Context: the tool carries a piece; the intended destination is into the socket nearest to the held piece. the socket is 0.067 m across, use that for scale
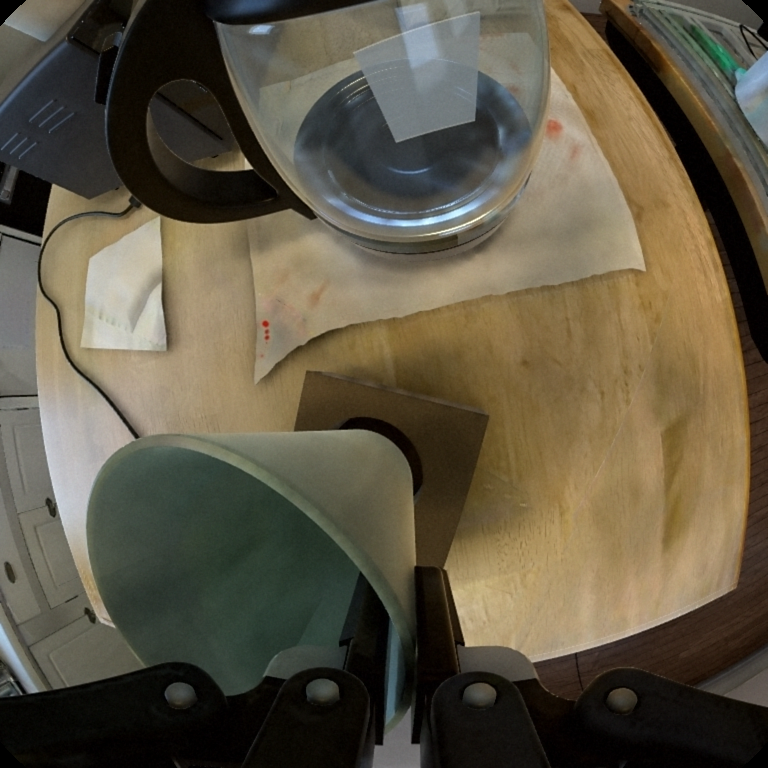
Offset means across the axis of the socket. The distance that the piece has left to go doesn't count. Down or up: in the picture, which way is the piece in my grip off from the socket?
up

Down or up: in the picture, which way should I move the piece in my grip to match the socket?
down

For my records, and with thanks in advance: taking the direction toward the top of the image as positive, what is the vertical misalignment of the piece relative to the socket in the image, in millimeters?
+2 mm

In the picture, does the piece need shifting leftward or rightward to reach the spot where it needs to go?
It needs shifting leftward.
